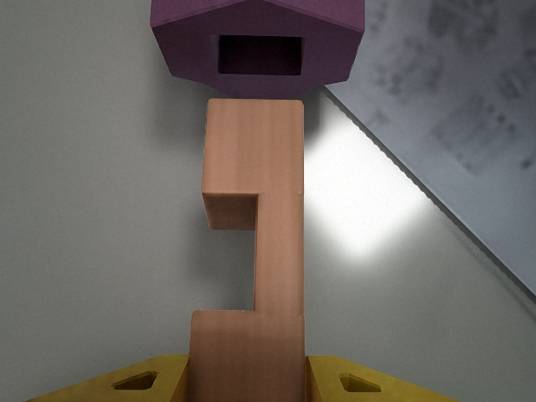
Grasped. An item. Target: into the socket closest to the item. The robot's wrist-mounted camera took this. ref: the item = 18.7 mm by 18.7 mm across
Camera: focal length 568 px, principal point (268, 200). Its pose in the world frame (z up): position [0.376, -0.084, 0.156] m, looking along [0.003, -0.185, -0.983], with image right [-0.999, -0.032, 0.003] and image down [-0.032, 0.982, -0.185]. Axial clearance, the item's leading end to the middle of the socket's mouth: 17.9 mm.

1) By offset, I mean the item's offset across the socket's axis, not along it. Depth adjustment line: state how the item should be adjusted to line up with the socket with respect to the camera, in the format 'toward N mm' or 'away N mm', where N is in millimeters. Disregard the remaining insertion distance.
away 6.8 mm
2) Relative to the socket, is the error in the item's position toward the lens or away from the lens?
Toward the lens
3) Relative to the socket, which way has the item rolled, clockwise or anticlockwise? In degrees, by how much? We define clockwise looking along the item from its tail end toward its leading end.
0 degrees
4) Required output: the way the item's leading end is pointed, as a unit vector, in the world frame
[0.01, -0.97, -0.24]
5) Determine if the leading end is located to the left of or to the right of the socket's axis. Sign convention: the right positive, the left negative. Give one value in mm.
0.1
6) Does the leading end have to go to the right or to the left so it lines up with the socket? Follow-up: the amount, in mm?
left, 0.1 mm
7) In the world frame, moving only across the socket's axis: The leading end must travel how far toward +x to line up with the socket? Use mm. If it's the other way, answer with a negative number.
0.3
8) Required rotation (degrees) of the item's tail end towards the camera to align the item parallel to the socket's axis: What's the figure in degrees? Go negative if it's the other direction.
-14
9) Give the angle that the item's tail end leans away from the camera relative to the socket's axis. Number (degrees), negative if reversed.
-14
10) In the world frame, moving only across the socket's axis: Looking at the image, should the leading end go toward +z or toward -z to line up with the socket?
-z
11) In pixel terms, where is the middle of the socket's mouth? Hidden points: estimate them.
(258, 56)
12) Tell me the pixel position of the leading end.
(256, 123)
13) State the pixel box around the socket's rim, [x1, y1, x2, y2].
[208, 34, 305, 75]
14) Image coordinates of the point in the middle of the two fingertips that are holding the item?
(246, 378)
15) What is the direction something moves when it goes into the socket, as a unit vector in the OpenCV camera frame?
[0.03, -0.98, 0.18]
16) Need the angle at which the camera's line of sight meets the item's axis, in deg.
58 degrees
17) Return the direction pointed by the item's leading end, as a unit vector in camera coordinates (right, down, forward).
[0.02, -0.91, 0.41]
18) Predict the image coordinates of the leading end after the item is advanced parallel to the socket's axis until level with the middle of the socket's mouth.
(259, 42)
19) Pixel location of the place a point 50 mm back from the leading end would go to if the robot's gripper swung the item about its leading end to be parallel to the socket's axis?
(246, 372)
